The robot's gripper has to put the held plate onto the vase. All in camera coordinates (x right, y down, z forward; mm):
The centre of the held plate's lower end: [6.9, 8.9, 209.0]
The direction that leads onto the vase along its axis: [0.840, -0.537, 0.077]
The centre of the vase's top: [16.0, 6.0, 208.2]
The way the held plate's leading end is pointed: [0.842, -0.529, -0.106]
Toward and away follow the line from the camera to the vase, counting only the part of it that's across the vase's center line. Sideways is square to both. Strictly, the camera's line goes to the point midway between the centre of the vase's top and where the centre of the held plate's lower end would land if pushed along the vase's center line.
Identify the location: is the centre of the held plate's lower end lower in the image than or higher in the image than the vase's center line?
higher

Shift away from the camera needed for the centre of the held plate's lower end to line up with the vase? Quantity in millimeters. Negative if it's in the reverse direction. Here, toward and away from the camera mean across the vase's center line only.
-1.3

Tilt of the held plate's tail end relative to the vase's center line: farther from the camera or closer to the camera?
farther

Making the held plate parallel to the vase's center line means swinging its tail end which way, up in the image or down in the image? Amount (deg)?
1.1° down
